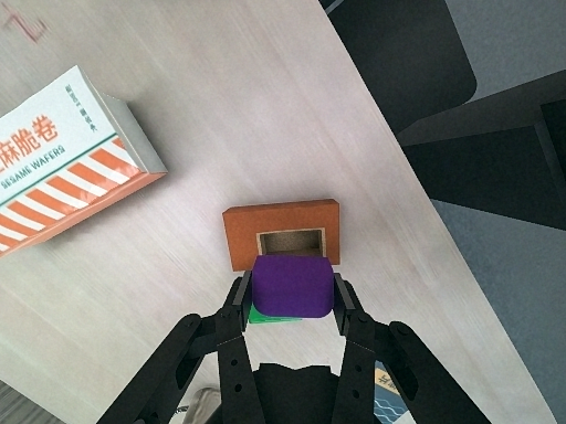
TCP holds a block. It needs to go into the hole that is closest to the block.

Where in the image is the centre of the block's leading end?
[292, 270]

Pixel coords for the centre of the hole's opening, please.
[291, 246]

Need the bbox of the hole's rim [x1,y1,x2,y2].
[259, 229, 322, 262]

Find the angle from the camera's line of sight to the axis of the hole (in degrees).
26°

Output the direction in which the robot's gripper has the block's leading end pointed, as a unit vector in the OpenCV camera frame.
[0.03, -0.32, 0.95]

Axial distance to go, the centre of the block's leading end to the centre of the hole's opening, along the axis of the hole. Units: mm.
Unclear at this size: about 23 to 43 mm. A closer look would settle it.

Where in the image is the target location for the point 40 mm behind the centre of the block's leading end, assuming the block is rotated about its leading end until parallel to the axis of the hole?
[293, 303]

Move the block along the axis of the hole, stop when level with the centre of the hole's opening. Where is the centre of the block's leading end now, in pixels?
[291, 253]

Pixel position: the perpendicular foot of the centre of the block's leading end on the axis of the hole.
[292, 262]

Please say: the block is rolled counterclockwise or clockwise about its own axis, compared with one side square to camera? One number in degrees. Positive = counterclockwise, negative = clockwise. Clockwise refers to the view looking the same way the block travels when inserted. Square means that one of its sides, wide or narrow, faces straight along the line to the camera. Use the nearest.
-3

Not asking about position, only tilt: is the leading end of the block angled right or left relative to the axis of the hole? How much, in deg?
0°

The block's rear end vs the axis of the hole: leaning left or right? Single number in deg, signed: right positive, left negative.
0

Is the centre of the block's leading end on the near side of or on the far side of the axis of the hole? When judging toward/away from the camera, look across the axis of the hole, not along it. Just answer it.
Far side

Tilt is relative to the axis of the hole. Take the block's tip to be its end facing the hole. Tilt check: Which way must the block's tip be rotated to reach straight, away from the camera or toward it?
The tip must be rotated 4° away from the camera.

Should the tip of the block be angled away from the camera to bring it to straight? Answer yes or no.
yes

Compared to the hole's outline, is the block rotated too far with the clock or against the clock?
with

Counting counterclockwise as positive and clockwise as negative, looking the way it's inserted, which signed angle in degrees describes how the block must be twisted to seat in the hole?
6°
